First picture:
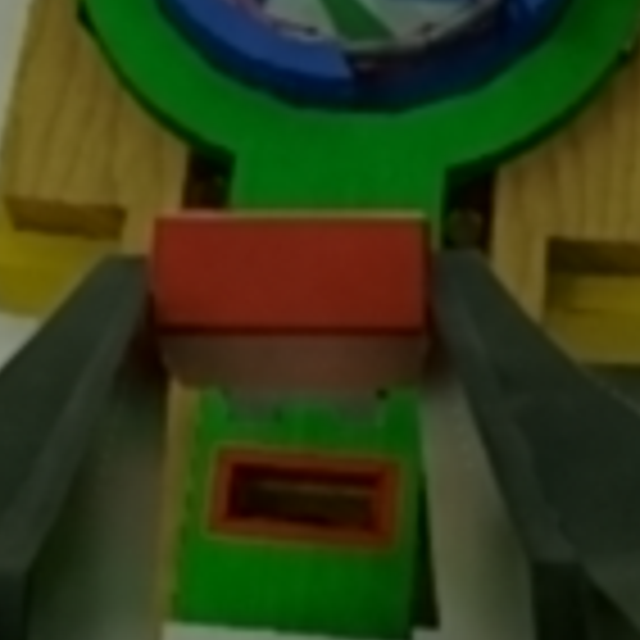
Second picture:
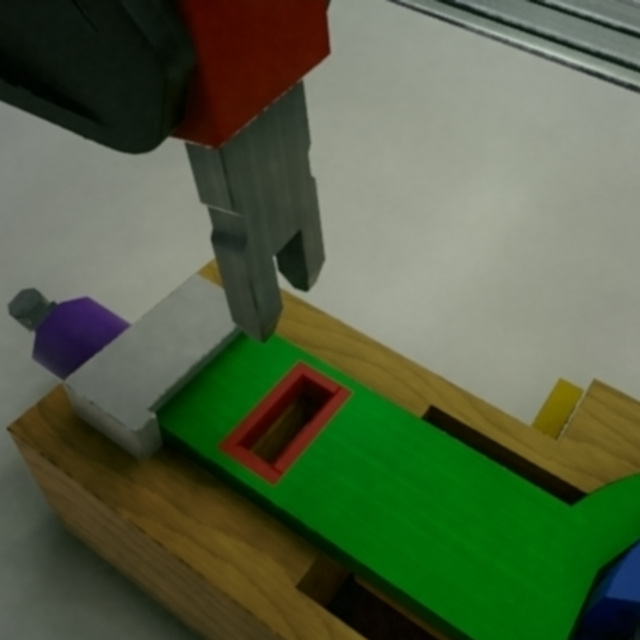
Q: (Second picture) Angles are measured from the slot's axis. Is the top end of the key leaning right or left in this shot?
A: Left.

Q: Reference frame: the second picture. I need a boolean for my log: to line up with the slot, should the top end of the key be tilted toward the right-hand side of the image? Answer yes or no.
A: yes

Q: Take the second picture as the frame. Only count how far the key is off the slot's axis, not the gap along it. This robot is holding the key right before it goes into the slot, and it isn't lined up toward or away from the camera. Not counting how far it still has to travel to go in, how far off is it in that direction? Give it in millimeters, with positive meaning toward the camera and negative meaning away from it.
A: +1.5 mm

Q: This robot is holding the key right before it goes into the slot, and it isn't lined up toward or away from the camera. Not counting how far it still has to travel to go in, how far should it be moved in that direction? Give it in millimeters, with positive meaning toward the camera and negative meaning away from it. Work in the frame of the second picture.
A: -1.5 mm

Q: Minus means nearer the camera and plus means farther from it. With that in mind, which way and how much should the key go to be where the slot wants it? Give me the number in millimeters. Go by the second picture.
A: +1.5 mm

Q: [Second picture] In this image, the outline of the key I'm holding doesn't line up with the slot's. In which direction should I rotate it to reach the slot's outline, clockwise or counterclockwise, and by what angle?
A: Clockwise, 5°.

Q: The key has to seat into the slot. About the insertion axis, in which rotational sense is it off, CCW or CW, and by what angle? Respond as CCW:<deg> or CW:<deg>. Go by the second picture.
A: CCW:5

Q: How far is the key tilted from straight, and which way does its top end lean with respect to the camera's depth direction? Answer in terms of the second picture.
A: 4 degrees, top end away from the camera
